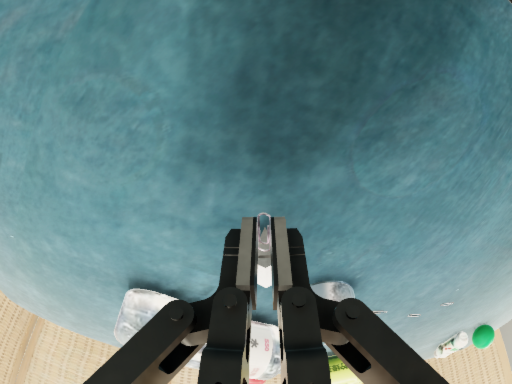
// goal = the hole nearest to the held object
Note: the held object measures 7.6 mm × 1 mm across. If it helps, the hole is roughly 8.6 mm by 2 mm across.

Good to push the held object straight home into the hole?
Not yet. Turn the held object 13 deg counterclockwise, as seen from its tail end. Shift the held object 1 mm right and 7 mm away from the camera. Then push it straight in.

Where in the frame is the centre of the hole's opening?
(265, 256)

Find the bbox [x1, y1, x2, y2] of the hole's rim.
[258, 255, 272, 258]

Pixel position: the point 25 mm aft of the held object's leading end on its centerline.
(263, 218)

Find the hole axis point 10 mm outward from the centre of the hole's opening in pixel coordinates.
(264, 246)

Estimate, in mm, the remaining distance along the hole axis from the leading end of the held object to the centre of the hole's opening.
15 mm

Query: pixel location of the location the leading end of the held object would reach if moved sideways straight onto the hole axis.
(264, 241)

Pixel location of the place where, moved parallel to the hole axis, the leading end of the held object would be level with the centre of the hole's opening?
(264, 266)

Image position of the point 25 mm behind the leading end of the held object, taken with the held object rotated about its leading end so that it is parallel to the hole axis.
(262, 218)
